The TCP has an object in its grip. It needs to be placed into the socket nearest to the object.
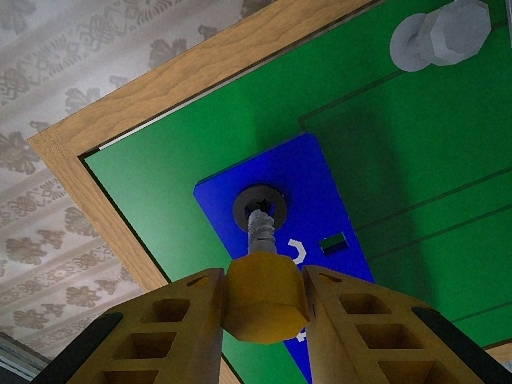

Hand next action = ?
Swing the object's rear end 17° closer to the camera, pivoting on its leading end. Then guide it straight in.
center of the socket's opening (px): (260, 211)
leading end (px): (260, 216)
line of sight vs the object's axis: 43°
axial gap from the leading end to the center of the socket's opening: 0.0056 m
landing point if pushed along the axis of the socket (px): (260, 210)
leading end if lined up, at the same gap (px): (260, 217)
